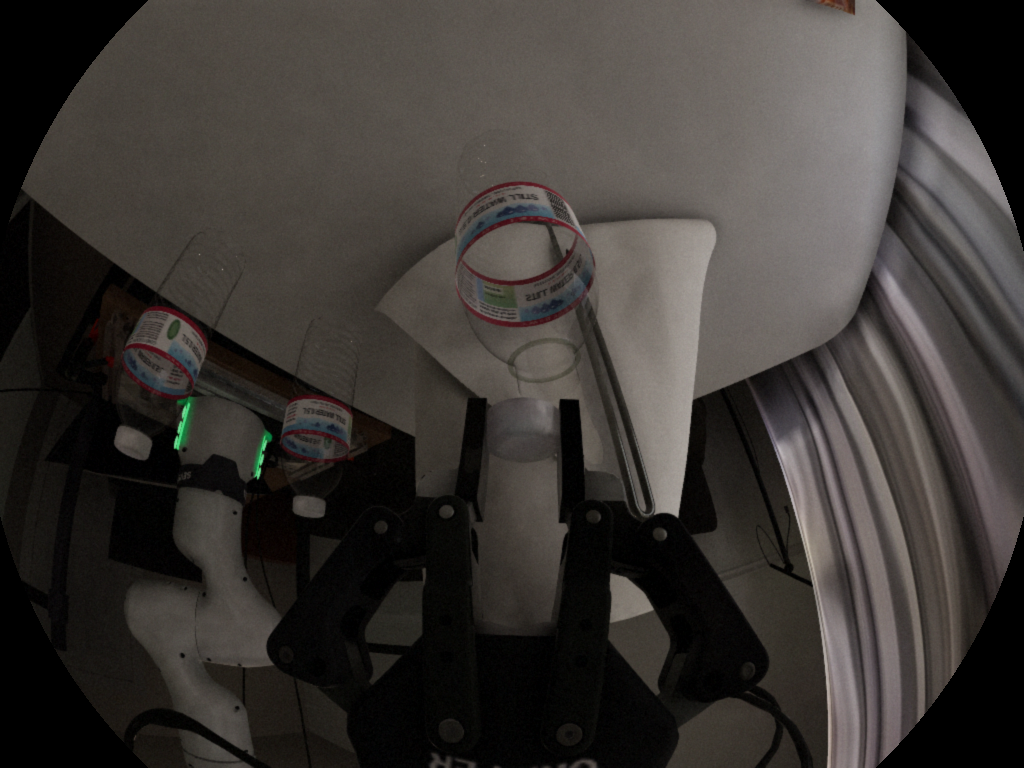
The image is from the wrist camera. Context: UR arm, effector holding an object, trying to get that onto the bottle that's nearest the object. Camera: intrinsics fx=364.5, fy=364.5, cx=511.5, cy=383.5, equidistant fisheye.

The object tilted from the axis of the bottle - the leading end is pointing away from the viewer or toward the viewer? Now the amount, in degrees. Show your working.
If it were straight, the object would be seen about 64° from end-on
It's seen about 58° from end-on
Its rear end leans 64 - 58 = 6° toward the viewer, so its leading end points away from the viewer
Answer: away, 6°
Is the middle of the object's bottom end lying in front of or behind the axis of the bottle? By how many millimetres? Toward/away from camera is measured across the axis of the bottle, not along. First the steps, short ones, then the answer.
Leading end at (523, 419), bottle at (549, 386)
Gap along the axis ≈ 7.7 mm
Pushed straight on, it lands at (520, 400)
Its miss has a component of 9.4 px away from the viewer
Scale that way ≈ 1.37 px/mm
Offset = 9.4 / 1.37 = 6.9 mm
Answer: behind, 6.9 mm
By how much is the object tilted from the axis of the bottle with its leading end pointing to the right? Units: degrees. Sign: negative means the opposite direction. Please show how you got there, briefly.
Leading end at (523, 419)
10 mm back along its center line: (523, 443)
If it were straight, that would be at (527, 444)
The difference has a component of 3.7 px to the left
At about 2.84 px/mm, that's 3.7 / 2.84 = 1.3 mm
Its rear end leans asin(1.3 / 10) = 7° that way, so its leading end points to the right
Answer: 7
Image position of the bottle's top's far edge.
(550, 401)
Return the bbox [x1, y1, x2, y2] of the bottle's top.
[518, 368, 579, 401]
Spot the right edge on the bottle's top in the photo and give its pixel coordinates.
(580, 380)
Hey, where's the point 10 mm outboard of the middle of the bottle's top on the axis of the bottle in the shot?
(554, 410)
